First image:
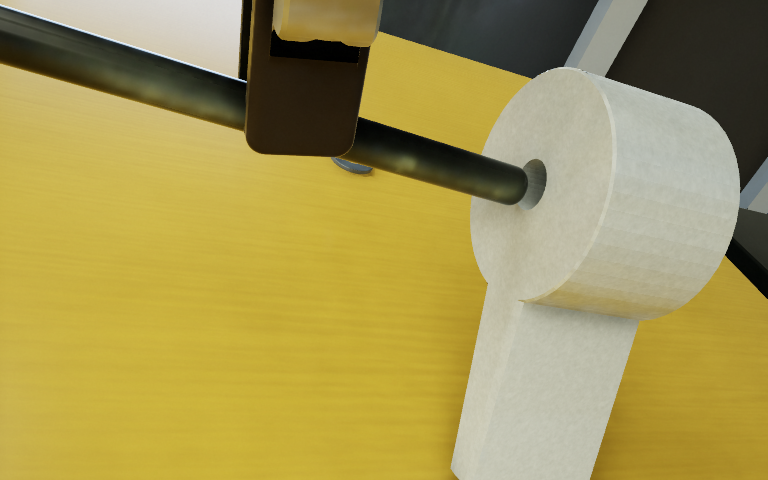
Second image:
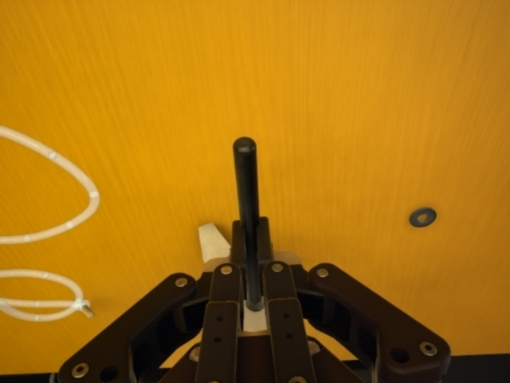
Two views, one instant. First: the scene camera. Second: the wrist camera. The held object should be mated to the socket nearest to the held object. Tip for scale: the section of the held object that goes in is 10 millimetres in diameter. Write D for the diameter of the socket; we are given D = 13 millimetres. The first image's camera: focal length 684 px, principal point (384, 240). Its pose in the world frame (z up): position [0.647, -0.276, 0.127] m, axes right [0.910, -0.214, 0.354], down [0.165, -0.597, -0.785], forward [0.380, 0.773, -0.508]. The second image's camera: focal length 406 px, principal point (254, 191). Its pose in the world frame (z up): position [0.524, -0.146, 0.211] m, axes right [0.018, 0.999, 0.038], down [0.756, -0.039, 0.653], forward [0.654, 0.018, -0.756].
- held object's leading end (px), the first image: (520, 188)
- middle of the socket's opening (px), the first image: (530, 184)
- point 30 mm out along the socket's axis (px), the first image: (423, 159)
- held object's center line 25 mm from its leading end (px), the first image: (435, 163)
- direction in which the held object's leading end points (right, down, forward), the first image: [0.88, 0.20, 0.43]
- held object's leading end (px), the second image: (255, 298)
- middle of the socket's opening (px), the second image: (255, 302)
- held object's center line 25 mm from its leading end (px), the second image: (253, 275)
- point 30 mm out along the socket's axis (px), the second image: (254, 272)
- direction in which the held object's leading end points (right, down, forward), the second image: [0.04, 0.71, 0.70]
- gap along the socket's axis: 2.2 mm
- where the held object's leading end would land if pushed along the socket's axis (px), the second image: (255, 300)
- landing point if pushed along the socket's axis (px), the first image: (527, 190)
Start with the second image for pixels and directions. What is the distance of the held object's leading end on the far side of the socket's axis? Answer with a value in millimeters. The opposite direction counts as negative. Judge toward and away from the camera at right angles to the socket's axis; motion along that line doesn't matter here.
+1.6
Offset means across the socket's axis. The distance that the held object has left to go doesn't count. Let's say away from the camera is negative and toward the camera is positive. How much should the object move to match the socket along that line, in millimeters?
+1.6 mm
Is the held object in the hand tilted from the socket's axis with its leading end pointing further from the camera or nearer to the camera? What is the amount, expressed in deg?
4 deg further
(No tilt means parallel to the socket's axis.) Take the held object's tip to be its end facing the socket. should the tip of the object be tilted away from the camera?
no
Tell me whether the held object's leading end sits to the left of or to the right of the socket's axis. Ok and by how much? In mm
0.1 mm left
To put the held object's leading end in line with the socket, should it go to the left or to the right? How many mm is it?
0.1 mm right
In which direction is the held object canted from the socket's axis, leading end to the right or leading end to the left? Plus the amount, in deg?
1 deg right
